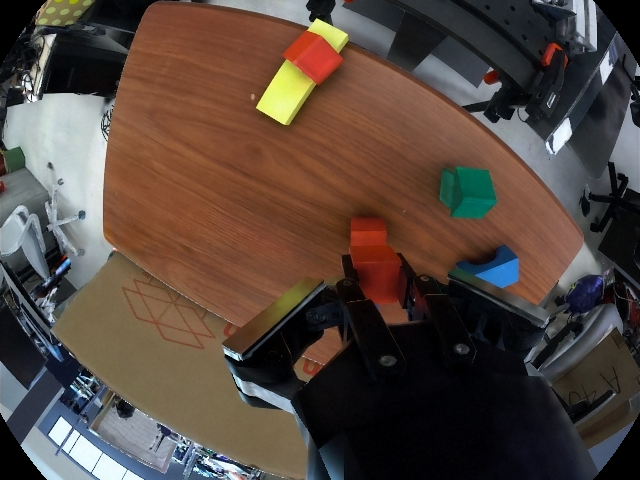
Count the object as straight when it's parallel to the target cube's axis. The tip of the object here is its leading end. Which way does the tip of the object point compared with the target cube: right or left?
Left

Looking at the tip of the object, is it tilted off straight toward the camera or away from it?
Away

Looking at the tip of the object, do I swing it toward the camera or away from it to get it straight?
Toward

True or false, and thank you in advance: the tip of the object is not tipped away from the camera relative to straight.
False
